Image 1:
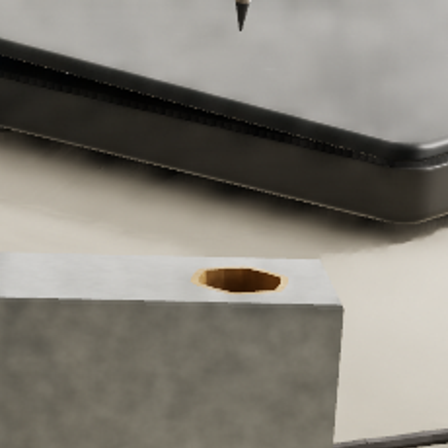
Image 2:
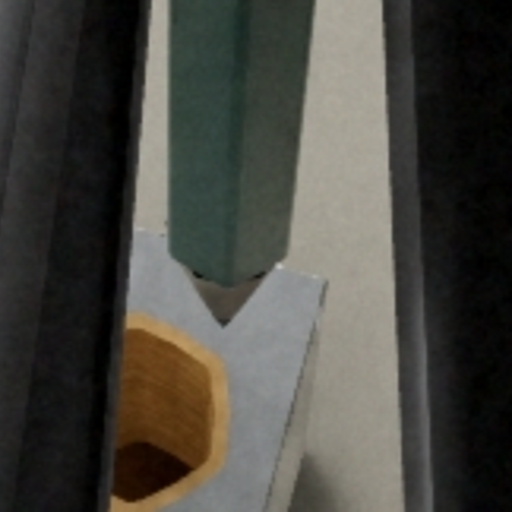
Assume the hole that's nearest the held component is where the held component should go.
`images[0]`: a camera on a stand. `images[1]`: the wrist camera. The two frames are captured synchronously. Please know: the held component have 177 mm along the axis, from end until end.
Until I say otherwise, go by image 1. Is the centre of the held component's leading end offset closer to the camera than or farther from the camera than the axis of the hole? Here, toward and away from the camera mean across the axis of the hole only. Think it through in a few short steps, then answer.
Image 1: lower end at (240, 30), hole at (239, 280)
Image 2: lower end at (223, 324), hole at (133, 413)
Let g be the gap along the axis, d the offset away from image 1's camera, and s the offset to the right in image 1
s ≈ -2.1 mm
In image 1 it looks 33.9 mm out along the axis: 0.96 g + 0.29 d = 33.9
In image 2 it looks 5.7 mm across the axis (right is positive): -0.9 d + 0.45 s = 5.7
Solving: g = 37.5 mm, d = -7.4 mm
Answer: Closer
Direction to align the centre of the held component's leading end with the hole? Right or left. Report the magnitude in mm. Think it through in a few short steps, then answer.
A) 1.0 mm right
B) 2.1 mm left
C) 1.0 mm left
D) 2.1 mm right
Lower end at (240, 30), hole at (239, 280)
Gap along the axis ≈ 37.6 mm
Pushed straight in, it lands at (223, 294)
Its miss has a component of 14.8 px left
Scale that way ≈ 7.01 px/mm
Offset = 14.8 / 7.01 = 2.1 mm
Answer: D
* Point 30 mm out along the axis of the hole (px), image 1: (252, 75)
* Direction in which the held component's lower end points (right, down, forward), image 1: [-0.05, 0.94, 0.33]
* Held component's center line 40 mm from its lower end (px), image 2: (236, 74)
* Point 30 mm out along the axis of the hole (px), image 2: (127, 285)
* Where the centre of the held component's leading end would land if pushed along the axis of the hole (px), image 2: (216, 481)
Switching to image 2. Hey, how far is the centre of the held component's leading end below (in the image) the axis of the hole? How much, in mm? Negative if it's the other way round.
4.7
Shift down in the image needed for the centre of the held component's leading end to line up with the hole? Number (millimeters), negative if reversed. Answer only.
-4.7
